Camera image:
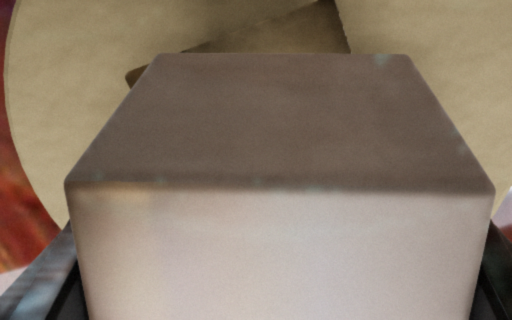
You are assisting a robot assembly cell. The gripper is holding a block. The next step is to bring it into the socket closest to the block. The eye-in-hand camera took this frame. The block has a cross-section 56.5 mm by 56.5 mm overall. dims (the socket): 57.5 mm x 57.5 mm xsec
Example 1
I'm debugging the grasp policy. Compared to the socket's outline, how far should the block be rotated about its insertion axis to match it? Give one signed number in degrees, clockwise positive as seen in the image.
-20.5°
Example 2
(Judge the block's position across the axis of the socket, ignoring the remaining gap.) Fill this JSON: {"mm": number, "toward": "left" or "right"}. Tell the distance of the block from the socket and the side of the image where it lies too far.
{"mm": 5, "toward": "right"}
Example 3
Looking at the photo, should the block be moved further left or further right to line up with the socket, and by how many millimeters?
Further left, 5 mm
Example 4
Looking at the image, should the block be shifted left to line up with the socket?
Yes
